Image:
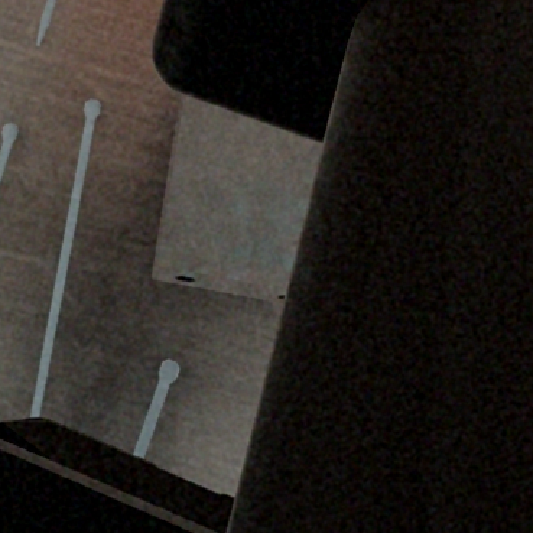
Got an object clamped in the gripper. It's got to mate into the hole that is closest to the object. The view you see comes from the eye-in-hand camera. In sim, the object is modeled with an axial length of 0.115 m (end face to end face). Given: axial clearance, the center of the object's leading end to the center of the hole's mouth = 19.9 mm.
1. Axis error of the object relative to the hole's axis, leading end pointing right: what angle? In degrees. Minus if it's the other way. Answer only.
11.1
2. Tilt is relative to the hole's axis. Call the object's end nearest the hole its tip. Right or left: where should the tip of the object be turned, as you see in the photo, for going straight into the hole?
left
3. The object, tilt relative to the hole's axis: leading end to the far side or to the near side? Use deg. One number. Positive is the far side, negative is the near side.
3.7
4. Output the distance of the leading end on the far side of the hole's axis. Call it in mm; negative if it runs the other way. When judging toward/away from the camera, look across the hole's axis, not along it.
6
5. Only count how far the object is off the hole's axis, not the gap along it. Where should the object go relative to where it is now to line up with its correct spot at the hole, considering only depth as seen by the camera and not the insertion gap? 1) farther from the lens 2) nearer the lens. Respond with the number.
2
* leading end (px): x=172, y=360
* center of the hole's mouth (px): x=184, y=278
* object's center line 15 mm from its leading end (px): x=152, y=418
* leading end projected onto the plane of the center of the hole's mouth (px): x=183, y=284
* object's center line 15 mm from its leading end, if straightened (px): x=164, y=422
